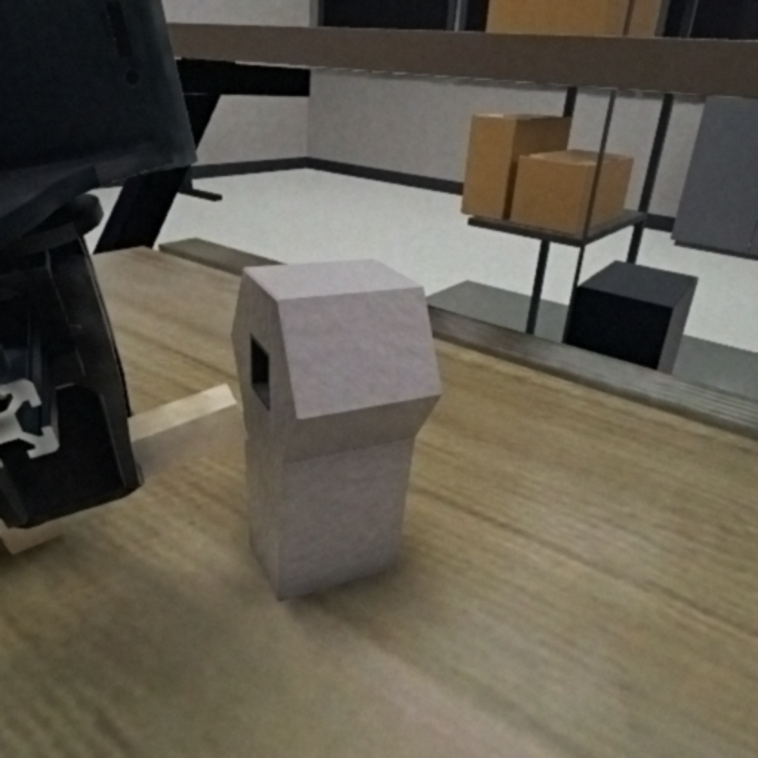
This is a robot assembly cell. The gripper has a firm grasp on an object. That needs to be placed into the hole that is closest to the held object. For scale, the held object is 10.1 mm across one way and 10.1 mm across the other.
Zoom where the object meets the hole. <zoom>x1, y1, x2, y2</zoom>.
<zoom>120, 260, 320, 460</zoom>
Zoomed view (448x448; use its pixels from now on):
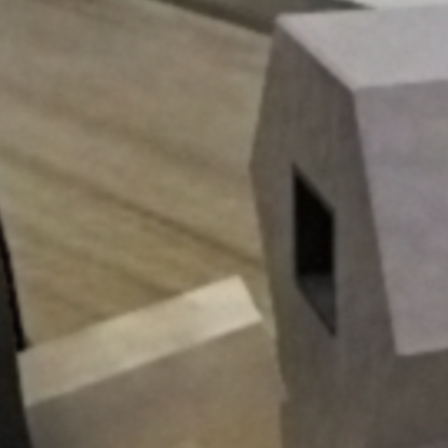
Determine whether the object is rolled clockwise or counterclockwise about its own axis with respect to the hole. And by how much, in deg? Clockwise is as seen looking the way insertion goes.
0.7 deg clockwise
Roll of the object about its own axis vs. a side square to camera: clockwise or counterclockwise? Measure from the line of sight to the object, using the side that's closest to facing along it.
Clockwise
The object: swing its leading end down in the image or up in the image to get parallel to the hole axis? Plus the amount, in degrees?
11.3 deg down
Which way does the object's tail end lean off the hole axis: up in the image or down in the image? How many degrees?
11.3 deg down
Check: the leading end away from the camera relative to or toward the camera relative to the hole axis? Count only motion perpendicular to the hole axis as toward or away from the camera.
Away
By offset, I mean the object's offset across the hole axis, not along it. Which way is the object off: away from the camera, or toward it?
away
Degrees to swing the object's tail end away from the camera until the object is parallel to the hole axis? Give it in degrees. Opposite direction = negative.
-8.8
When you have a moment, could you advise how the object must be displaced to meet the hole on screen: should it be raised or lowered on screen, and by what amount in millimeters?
Raised, 7.8 mm
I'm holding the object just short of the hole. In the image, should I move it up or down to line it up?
up
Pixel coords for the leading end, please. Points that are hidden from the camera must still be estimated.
(264, 337)
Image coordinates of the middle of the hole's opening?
(313, 249)
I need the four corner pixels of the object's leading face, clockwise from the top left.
(238, 273), (263, 318), (290, 402), (264, 354)
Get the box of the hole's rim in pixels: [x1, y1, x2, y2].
[294, 172, 333, 328]
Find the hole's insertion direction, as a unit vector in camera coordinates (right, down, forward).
[0.89, -0.14, 0.44]
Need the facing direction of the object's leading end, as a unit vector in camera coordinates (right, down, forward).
[0.90, -0.34, 0.29]
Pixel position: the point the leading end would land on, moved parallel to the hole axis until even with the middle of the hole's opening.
(310, 329)
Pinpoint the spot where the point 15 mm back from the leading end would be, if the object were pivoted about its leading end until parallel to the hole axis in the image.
(109, 362)
